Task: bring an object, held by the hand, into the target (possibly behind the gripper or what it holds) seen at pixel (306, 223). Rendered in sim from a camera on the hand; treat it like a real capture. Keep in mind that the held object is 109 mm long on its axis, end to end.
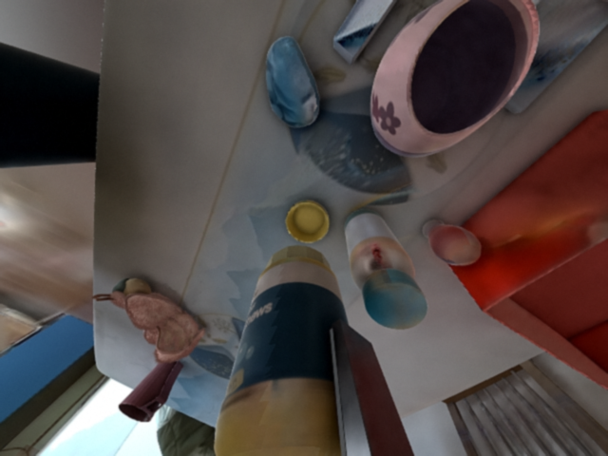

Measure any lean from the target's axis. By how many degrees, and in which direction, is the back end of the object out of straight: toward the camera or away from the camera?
2°, away from the camera

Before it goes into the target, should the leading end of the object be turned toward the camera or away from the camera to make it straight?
away

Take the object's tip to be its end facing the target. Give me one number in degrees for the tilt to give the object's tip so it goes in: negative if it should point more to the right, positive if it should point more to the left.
-10°

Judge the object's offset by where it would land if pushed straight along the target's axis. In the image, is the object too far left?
No

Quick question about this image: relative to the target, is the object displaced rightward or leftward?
It's displaced rightward.
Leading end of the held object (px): [298, 270]
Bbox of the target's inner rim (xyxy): [287, 204, 327, 241]
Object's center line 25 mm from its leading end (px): [297, 293]
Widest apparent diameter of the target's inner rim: 40 px
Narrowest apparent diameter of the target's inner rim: 37 px
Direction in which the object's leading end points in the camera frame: [-0.02, -0.47, 0.88]

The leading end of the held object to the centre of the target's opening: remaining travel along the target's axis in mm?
Unclear from this far: roughly 99 to 125 mm. A closer look would help.
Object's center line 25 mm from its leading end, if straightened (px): [292, 291]
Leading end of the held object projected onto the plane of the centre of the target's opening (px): [310, 223]
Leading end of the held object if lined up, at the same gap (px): [291, 270]
